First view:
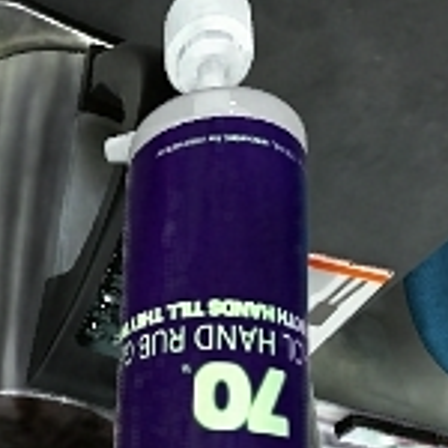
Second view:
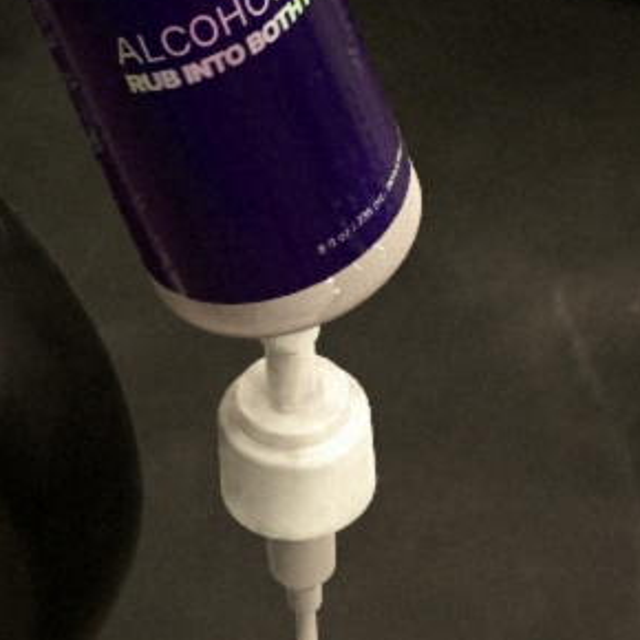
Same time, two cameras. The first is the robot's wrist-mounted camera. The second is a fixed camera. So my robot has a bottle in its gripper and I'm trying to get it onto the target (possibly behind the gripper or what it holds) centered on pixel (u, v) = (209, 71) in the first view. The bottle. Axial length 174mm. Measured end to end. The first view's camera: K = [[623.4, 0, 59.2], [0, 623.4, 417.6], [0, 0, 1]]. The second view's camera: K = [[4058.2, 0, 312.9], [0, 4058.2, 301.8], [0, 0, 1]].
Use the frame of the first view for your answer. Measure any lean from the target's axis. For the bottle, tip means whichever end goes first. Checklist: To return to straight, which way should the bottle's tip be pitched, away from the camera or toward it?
The tip should be pitched 14° away from the camera.
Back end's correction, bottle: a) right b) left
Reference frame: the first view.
a
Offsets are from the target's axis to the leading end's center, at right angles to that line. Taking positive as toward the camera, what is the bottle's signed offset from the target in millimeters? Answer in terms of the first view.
+1.6 mm
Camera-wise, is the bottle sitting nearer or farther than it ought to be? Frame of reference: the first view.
nearer
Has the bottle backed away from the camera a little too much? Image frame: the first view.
No
